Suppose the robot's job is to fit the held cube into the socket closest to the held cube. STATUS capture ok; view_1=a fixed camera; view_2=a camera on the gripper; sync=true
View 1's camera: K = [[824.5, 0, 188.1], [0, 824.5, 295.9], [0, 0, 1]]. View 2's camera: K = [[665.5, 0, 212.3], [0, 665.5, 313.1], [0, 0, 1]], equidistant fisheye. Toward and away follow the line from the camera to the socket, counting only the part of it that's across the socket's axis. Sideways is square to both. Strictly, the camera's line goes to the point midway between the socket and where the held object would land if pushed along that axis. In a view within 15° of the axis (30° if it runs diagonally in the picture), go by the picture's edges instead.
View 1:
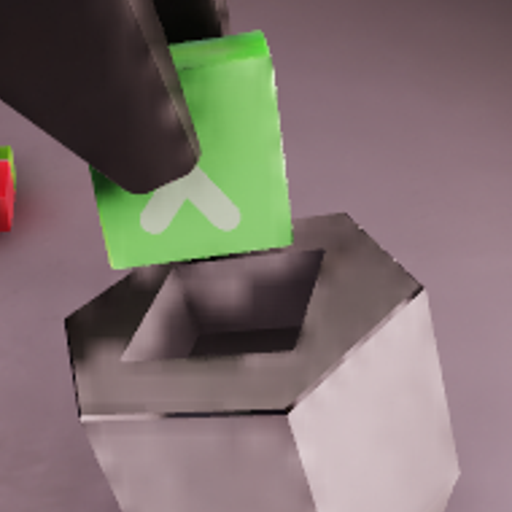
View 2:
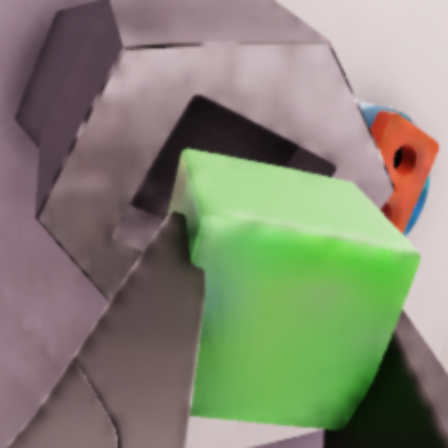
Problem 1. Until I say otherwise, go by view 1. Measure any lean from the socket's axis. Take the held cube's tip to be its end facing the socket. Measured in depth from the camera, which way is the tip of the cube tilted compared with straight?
Toward the camera
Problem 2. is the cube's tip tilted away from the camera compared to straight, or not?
no
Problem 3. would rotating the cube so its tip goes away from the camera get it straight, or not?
yes
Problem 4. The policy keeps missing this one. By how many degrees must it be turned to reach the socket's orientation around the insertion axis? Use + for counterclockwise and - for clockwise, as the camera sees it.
-17°
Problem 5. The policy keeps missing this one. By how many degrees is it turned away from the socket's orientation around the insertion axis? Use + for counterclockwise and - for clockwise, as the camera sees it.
17°
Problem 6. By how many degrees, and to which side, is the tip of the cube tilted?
8° to the left
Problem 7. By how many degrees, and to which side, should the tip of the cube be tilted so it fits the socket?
8° to the right
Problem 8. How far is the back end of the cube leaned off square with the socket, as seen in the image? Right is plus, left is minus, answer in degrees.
8°
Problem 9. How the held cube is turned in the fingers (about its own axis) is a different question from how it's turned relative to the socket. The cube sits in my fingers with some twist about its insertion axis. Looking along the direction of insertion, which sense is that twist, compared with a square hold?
Counterclockwise
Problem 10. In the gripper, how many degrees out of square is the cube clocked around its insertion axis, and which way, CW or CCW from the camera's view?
13° CCW
